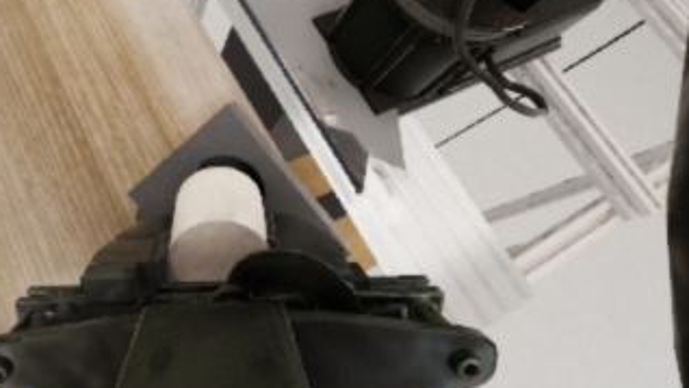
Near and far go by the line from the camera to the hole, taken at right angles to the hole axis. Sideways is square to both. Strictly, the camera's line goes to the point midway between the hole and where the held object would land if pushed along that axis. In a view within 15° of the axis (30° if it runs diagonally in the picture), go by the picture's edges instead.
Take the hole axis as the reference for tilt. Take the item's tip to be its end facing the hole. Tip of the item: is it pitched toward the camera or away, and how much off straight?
Toward, 10°
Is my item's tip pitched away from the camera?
No.
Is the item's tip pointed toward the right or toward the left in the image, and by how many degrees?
Toward the left, 15°
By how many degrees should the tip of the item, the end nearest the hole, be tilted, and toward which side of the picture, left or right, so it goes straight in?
15° to the right
